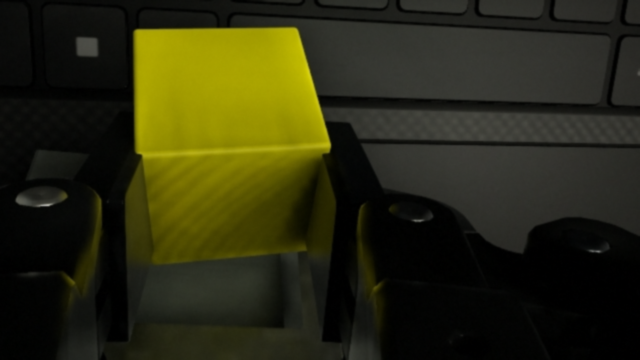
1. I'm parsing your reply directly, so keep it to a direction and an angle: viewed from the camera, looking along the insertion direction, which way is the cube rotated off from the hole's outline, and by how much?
counterclockwise 7°

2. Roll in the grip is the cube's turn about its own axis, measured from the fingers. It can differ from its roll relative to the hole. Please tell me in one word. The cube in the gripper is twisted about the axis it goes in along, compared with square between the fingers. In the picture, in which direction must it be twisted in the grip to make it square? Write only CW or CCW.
CW

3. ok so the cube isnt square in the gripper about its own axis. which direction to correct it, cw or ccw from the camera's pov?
cw

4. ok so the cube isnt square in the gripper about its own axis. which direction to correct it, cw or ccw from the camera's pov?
cw

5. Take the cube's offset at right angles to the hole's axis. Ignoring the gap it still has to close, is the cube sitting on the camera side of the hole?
No

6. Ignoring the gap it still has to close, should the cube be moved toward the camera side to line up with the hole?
Yes

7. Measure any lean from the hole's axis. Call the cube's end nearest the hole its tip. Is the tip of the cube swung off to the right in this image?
Yes.

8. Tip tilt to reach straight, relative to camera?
5° toward the camera.

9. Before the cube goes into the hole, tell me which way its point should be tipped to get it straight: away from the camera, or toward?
Toward

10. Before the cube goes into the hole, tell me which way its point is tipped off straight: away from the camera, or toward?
Away
